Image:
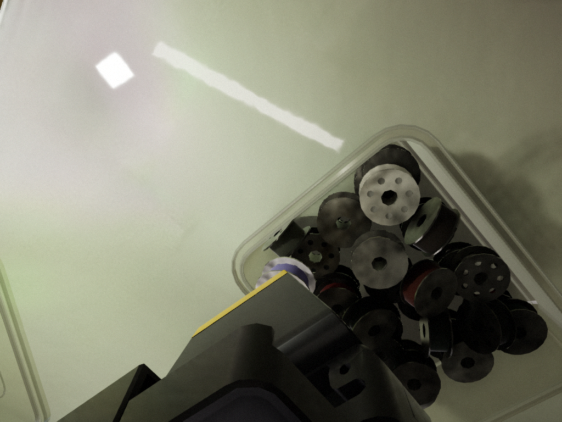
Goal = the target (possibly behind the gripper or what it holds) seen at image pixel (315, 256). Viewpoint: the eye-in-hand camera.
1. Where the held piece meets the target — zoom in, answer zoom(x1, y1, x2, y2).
zoom(220, 190, 370, 340)
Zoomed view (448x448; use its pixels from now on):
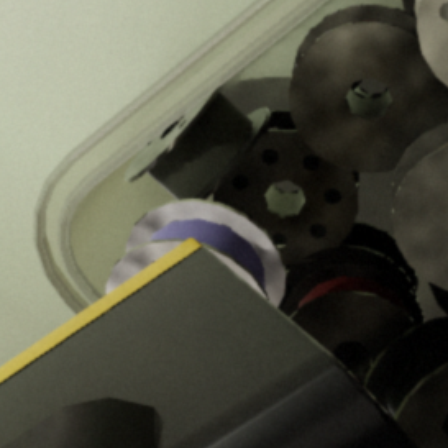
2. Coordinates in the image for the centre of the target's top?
[284, 199]
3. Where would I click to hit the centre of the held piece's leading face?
[205, 266]
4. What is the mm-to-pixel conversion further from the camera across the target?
6.4
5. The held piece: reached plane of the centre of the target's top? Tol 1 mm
no
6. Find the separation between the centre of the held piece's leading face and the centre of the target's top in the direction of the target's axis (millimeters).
23
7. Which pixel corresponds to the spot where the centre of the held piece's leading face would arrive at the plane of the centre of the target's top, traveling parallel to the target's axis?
[225, 193]
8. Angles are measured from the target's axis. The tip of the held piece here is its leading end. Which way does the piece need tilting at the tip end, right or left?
Left
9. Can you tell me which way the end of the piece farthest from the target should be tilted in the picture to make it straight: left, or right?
Right
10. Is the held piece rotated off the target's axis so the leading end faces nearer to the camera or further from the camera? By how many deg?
12° nearer
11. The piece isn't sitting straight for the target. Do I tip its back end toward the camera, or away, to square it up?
Toward
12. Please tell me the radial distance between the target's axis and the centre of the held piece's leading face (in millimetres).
9
